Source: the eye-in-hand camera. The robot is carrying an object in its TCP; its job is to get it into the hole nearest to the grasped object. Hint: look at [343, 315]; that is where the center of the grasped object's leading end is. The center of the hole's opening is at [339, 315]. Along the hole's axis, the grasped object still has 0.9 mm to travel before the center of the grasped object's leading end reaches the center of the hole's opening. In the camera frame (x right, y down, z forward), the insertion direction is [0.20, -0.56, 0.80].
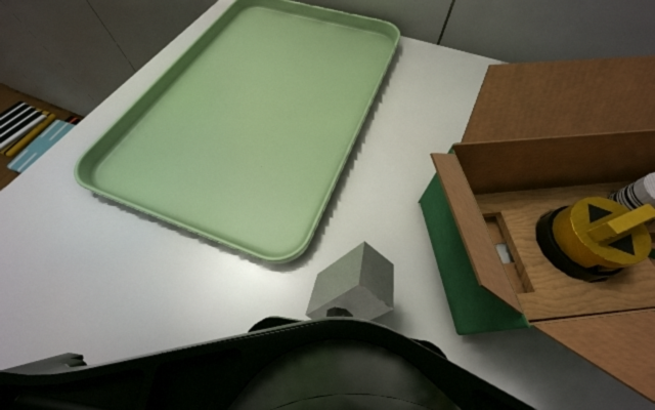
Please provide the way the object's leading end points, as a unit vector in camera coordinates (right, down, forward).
[0.22, -0.54, 0.81]

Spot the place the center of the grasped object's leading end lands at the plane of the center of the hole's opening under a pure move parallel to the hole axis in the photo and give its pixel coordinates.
[344, 313]

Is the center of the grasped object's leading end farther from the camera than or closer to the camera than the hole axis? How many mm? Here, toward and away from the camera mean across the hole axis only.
3.3 mm closer

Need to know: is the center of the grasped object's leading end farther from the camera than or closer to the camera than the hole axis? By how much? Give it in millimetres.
3.3 mm closer
